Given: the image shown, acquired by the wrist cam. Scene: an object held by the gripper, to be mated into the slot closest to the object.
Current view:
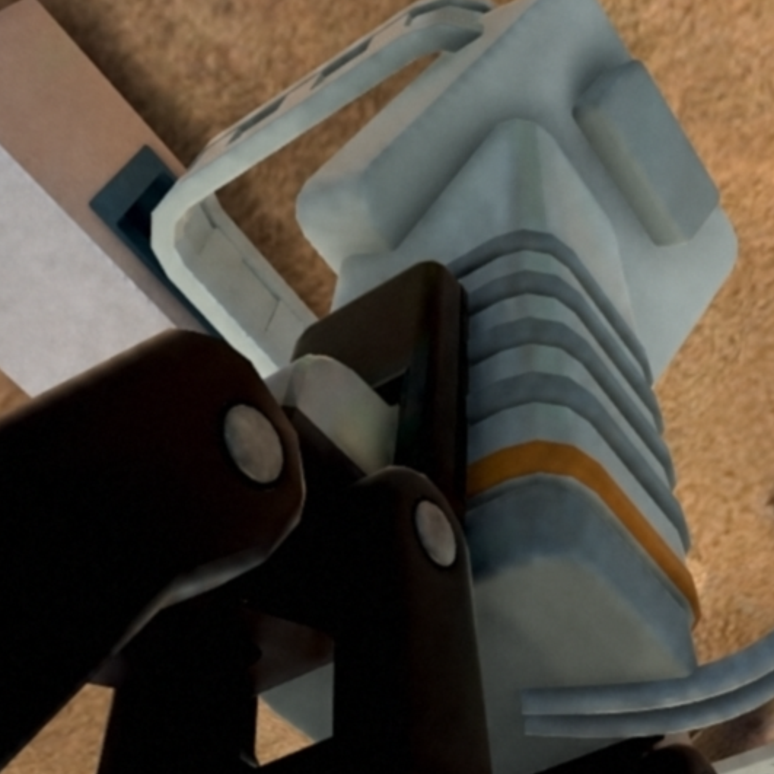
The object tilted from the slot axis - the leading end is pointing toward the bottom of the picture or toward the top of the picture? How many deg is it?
0°
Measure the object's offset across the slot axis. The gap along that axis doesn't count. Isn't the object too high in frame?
No
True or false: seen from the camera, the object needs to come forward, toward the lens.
False
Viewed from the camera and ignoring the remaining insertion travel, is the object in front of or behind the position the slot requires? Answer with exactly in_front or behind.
in_front
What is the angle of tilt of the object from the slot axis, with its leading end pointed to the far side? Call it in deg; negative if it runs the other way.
-1
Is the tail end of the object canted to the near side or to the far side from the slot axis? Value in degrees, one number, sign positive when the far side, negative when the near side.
+1
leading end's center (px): (270, 338)
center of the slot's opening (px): (264, 330)
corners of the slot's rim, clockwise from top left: (162, 169), (380, 412), (361, 485), (114, 224)
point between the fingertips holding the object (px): (473, 402)
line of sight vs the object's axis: 60°
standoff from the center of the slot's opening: 6.3 mm
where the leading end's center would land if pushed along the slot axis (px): (247, 351)
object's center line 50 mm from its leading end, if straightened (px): (468, 222)
